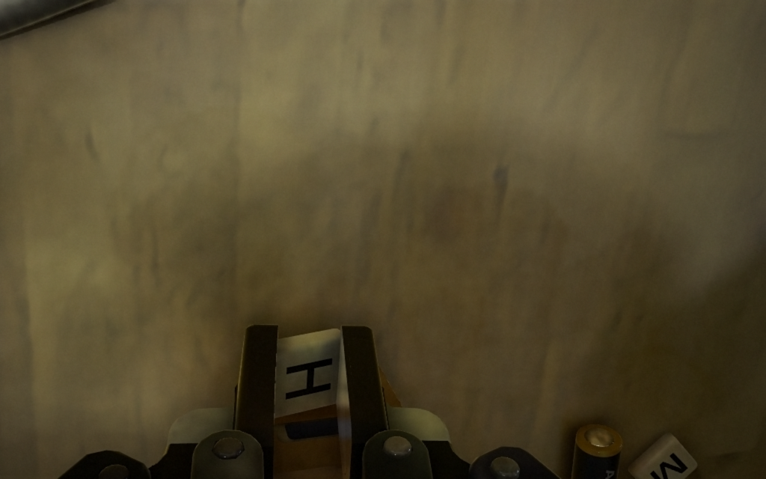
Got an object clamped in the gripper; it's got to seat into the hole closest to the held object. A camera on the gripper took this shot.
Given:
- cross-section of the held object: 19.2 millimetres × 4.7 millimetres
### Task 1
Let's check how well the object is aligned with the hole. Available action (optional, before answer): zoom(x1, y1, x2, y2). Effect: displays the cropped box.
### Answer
zoom(220, 259, 440, 479)
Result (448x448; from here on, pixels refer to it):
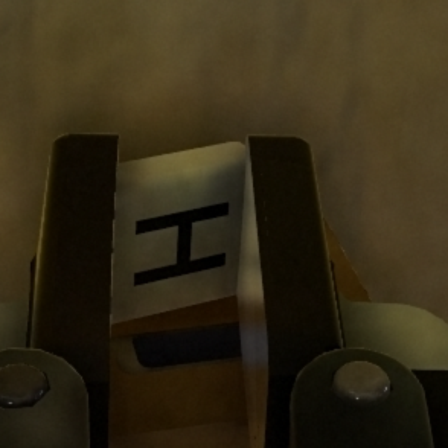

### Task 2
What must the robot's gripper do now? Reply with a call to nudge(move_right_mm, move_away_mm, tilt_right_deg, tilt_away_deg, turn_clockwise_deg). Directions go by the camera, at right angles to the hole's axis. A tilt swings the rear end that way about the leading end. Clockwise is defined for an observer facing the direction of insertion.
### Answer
nudge(6.4, -0.1, 0, 4, 10)

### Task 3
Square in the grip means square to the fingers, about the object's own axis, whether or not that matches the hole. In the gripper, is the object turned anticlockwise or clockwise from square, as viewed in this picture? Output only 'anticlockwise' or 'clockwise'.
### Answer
anticlockwise

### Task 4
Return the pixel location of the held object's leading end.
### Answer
(169, 301)

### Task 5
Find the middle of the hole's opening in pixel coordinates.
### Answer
(221, 343)

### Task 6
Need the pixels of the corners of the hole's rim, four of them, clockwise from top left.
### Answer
(130, 338), (297, 318), (311, 348), (140, 369)

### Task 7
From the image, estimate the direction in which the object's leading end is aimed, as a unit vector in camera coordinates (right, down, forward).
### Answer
[-0.09, 0.90, 0.43]

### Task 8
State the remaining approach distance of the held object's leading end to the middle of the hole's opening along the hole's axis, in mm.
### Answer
5.5 mm

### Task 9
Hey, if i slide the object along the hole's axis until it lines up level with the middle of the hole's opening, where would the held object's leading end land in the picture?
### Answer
(167, 340)

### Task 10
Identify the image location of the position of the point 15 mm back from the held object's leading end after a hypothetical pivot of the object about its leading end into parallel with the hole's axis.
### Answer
(174, 189)
